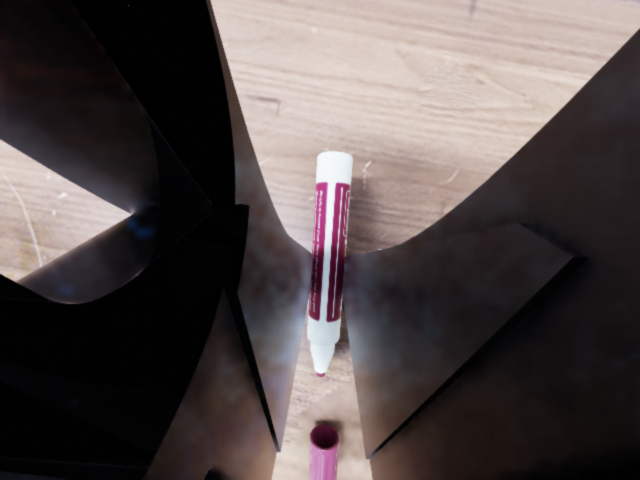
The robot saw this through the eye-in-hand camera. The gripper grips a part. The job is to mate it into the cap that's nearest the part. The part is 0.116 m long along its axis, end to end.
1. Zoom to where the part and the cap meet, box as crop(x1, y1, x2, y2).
crop(180, 220, 440, 480)
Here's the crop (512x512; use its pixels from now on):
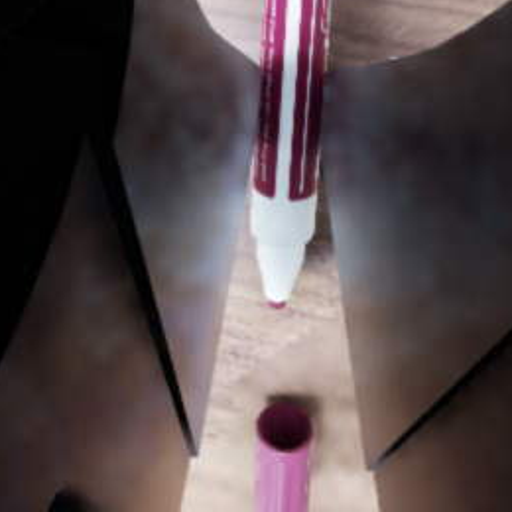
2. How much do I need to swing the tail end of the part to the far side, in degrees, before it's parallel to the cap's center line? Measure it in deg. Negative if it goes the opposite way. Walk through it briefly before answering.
If it were straight, the part would be seen about 60° from end-on
It's seen about 48° from end-on
Its tail end leans 60 - 48 = 12° to the near side, so its leading end points to the far side
=> 12
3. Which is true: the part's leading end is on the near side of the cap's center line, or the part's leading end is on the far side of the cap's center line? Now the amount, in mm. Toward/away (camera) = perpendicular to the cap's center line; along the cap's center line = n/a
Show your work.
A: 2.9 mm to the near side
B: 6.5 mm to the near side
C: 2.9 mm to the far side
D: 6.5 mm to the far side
Leading end at [276, 307], cap at [284, 425]
Gap along the axis ≈ 35.7 mm
Pushed straight in, it lands at [268, 445]
Its miss has a component of 21.6 px to the near side
Scale that way ≈ 3.3 px/mm
Offset = 21.6 / 3.3 = 6.5 mm
=> B
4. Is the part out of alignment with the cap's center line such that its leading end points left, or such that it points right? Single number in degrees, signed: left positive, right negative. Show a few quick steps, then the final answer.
Leading end at [276, 307]
50 mm back along its center line: [288, 136]
If it were straight, that would be at [286, 126]
The difference has a component of 2.7 px right
At about 3.63 px/mm, that's 2.7 / 3.63 = 0.7 mm
Its tail end leans asin(0.7 / 50) = 1° that way, so its leading end points left
=> 1
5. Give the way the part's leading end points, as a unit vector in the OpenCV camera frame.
[-0.06, 0.99, 0.13]
